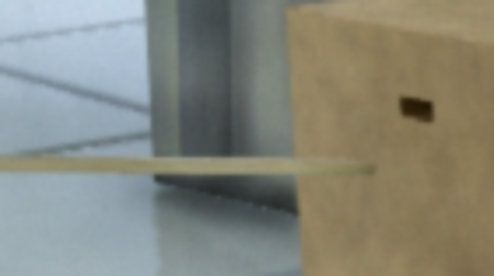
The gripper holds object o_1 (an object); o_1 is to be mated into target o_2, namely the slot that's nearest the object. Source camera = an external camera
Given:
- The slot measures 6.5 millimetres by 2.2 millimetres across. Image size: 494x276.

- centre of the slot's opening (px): (416, 109)
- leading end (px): (363, 167)
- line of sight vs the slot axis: 60°
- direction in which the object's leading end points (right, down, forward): [0.82, 0.00, 0.57]
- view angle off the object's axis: 53°
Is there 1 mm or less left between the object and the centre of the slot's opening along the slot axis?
no
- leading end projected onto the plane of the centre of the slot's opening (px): (390, 163)
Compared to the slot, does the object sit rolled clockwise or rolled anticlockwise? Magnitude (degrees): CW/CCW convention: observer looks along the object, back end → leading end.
Can't tell exactly from this view: probably between 4° clockwise and 27° anticlockwise. I'd look again from closer, or from another side.
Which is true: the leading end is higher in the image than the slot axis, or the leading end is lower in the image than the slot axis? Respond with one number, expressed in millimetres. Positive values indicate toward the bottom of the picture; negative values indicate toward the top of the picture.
5
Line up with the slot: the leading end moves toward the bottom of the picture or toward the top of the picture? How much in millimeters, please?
up, 5 mm
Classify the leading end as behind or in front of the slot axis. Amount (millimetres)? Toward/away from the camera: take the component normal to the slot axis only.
behind, 7 mm
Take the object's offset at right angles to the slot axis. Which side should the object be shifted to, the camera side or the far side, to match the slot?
The camera side, 7 mm.
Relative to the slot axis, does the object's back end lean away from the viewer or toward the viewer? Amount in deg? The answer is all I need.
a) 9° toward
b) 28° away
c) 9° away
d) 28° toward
a
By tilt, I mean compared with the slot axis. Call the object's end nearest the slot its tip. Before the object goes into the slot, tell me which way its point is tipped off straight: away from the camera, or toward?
Away
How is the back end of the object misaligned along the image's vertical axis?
Tilted up
